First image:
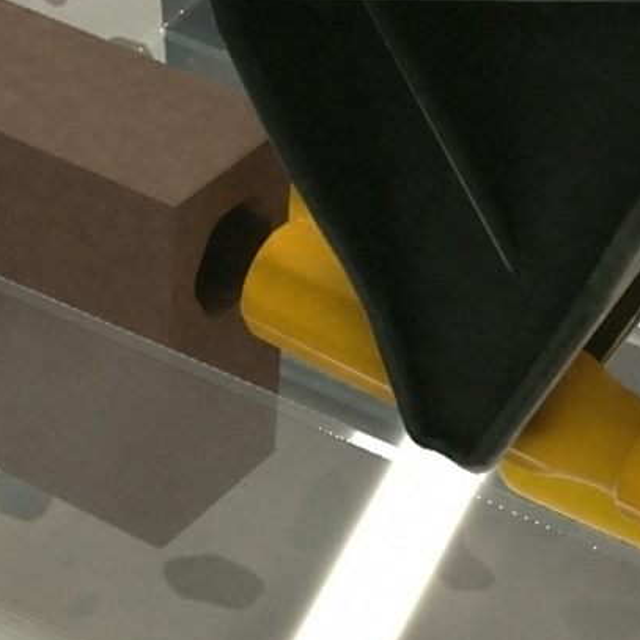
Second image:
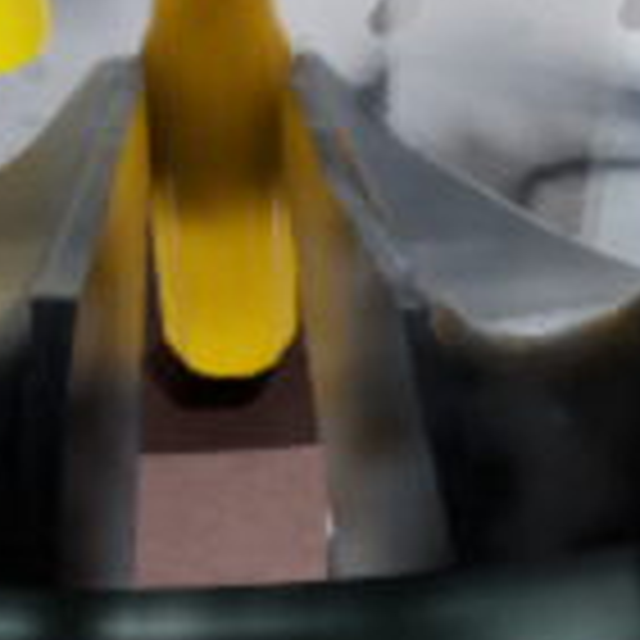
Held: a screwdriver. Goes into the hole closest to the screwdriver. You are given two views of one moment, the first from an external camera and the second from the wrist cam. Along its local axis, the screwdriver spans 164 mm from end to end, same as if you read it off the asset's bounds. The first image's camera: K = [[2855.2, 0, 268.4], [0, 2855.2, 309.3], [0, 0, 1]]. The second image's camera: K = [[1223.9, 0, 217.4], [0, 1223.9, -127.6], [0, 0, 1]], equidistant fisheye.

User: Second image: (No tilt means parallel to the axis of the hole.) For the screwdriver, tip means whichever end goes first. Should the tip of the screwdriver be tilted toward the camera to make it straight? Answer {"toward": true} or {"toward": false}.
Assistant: {"toward": false}
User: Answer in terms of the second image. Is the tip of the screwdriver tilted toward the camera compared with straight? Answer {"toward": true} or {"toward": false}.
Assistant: {"toward": true}
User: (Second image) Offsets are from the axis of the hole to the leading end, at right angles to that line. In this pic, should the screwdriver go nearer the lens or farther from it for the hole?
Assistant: Farther
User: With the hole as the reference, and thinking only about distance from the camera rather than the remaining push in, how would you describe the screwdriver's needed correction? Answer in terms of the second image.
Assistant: Further from the camera
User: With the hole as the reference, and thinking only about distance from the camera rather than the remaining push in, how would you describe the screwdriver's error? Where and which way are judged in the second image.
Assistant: Closer to the camera than the target
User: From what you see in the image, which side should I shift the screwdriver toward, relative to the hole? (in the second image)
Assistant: The left
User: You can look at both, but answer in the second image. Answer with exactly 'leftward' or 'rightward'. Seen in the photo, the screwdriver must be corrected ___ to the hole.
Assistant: leftward
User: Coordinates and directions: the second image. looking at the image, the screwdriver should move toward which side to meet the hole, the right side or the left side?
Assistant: the left side
